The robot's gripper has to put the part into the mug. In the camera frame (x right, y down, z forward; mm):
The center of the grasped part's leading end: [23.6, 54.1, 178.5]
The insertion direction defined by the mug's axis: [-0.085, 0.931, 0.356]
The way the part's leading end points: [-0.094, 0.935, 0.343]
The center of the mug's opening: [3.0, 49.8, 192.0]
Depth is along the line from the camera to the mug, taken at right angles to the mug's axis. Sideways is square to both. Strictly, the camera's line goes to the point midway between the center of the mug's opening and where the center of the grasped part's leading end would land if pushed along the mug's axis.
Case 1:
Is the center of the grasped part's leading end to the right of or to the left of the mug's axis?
right
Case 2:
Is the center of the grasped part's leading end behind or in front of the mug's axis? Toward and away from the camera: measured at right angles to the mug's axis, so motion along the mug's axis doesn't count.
in front
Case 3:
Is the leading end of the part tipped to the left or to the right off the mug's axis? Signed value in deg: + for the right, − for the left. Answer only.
0
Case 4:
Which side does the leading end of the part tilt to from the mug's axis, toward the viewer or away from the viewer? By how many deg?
toward, 1°
